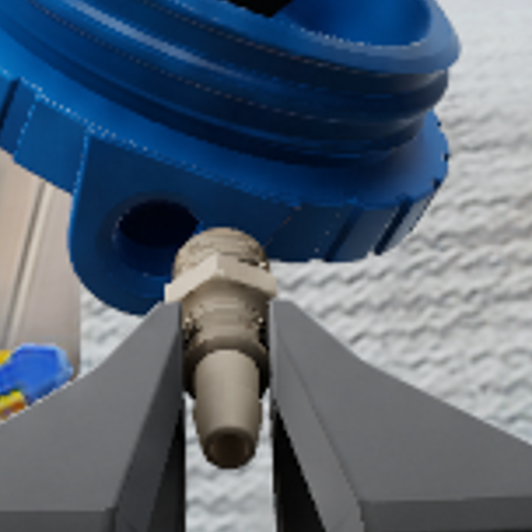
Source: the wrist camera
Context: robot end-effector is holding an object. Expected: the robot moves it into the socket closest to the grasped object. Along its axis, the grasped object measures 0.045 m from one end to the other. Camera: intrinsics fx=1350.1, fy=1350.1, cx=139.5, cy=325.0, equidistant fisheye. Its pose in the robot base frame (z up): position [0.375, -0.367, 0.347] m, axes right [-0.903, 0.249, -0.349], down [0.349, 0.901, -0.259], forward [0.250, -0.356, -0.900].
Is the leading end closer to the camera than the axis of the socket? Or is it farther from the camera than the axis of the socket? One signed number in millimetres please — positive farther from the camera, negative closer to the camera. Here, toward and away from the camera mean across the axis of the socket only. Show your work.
Leading end at (221, 270), socket at (159, 245)
Gap along the axis ≈ 17.8 mm
Pushed straight in, it lands at (215, 204)
Its miss has a component of 37.7 px closer to the camera
Scale that way ≈ 5.67 px/mm
Offset = 37.7 / 5.67 = 6.6 mm
Answer: -6.6

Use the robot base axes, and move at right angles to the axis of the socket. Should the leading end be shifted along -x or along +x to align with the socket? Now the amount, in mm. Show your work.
Move right ≈ -8.8 mm, along [-0.93, 0.21, -0.30]
Move farther from the camera ≈ 6.7 mm, along [0.37, 0.54, -0.76]
x: -8.8 × -0.93 + 6.7 × 0.37 = 10.7 mm
Answer: +x, 10.7 mm

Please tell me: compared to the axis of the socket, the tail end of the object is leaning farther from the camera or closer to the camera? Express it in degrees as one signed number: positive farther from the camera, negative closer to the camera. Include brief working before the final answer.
If it were straight, the object would be seen about 34° from end-on
It's seen about 26° from end-on
Its tail end leans 34 - 26 = 8° closer to the camera, so its leading end points farther from the camera
Answer: -8

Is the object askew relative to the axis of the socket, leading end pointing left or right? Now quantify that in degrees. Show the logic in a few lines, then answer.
Leading end at (221, 270)
30 mm back along its center line: (226, 381)
If it were straight, that would be at (234, 408)
The difference has a component of 6.4 px left
At about 8.38 px/mm, that's 6.4 / 8.38 = 0.8 mm
Its tail end leans asin(0.8 / 30) = 2° that way, so its leading end points right
Answer: Right, 2°

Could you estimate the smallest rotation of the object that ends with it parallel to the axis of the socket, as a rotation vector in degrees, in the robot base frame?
[-8, 1, -1]

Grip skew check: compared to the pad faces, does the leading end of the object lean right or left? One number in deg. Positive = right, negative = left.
0

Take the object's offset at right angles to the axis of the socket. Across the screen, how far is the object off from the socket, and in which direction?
8.8 mm to the right

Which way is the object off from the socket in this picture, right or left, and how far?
Right, 8.8 mm

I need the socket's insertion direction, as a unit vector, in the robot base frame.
[0.00, -0.81, -0.58]
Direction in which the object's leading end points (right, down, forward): [0.03, -0.47, 0.88]
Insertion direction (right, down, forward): [0.00, -0.58, 0.81]
